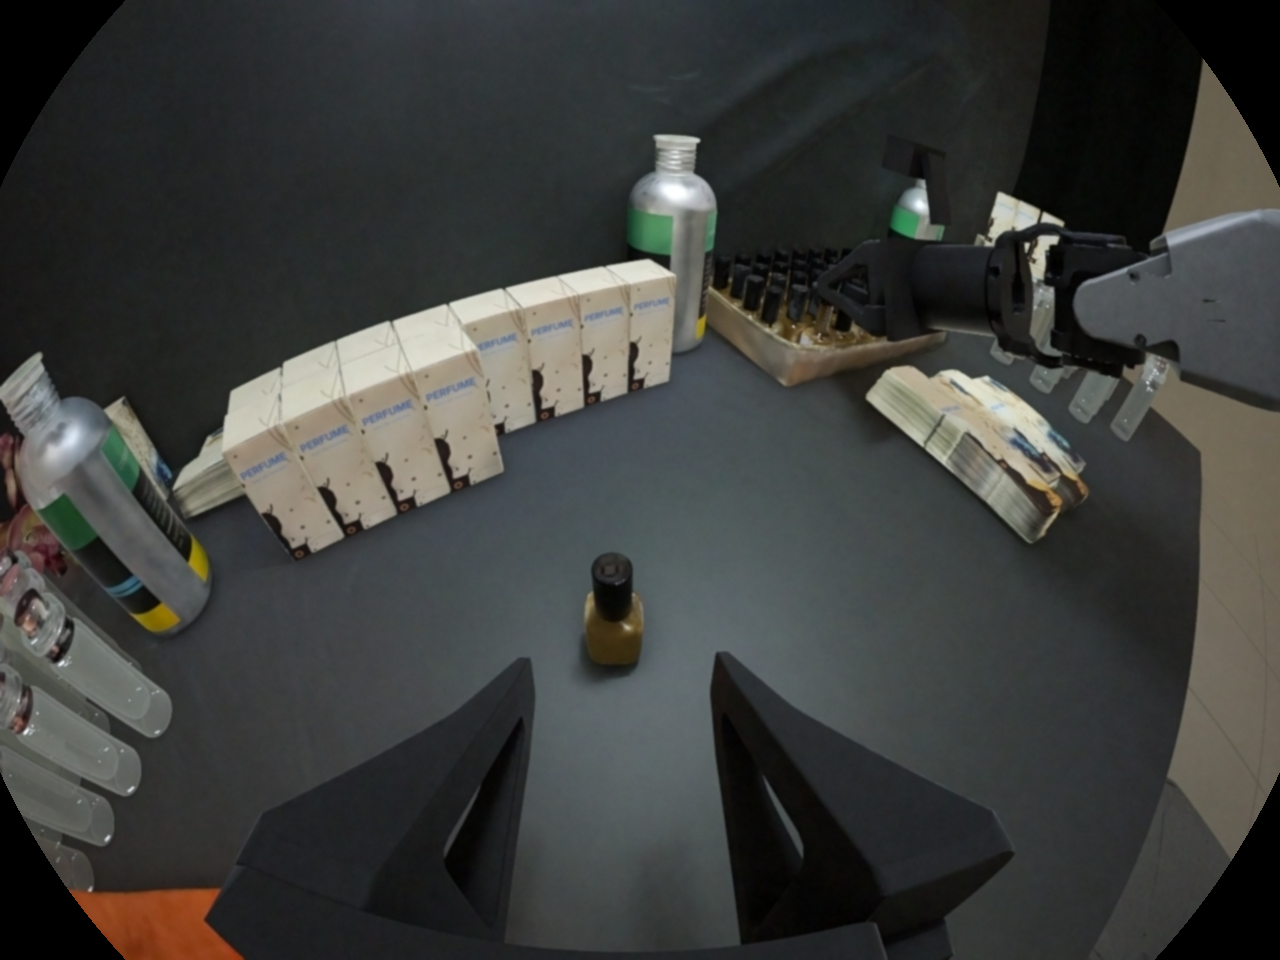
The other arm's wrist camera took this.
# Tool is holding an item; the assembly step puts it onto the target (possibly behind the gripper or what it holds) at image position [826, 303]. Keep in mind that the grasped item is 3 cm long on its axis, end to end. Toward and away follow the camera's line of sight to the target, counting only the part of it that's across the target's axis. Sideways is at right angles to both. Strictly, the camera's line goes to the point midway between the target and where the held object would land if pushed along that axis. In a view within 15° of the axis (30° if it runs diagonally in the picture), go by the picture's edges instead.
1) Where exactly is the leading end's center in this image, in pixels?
[825, 298]
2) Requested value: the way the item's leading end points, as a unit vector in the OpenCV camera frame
[-0.10, 0.60, 0.79]
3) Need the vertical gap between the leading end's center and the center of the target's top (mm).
3.5
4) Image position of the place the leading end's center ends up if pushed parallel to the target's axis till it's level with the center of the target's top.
[824, 302]
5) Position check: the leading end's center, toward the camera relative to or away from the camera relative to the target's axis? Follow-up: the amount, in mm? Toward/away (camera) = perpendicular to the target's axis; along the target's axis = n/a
Can't tell exactly from this view: somewhere between 2.0 mm toward and 8.0 mm away. A closer look or another angle would help.
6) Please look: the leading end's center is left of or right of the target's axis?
left
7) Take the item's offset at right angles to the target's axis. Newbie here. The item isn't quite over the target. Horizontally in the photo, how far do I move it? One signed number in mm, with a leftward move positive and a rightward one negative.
-2.1 mm
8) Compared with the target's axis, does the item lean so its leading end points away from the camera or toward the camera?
away
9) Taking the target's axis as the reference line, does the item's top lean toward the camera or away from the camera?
toward
